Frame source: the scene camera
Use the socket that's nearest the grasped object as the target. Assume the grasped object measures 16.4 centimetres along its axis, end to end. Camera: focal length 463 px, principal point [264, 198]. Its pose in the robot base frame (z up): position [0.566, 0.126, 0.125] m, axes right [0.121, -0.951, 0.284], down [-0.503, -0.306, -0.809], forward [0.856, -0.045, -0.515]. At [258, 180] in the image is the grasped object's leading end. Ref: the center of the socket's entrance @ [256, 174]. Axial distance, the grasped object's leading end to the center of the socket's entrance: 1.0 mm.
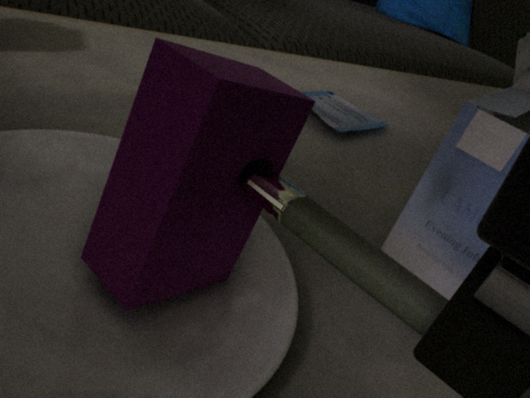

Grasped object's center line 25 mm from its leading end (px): [316, 226]
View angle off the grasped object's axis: 60°
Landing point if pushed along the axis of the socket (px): [256, 178]
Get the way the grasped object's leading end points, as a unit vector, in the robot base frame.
[0.60, 0.80, 0.02]
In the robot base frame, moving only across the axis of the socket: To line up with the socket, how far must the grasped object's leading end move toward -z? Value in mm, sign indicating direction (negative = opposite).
-1.6
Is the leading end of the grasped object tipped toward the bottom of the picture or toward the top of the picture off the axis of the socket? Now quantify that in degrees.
Up, 1°
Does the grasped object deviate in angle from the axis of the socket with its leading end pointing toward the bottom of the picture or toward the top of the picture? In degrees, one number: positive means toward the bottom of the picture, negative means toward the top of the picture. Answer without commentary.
-1
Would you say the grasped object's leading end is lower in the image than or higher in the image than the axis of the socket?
Lower
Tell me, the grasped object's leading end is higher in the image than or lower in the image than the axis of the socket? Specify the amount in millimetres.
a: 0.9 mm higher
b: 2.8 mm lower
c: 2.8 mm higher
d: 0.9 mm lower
d
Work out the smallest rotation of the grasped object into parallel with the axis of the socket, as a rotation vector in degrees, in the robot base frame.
[-1, 1, 0]
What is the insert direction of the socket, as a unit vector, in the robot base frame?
[0.59, 0.81, 0.00]
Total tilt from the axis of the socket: 1°
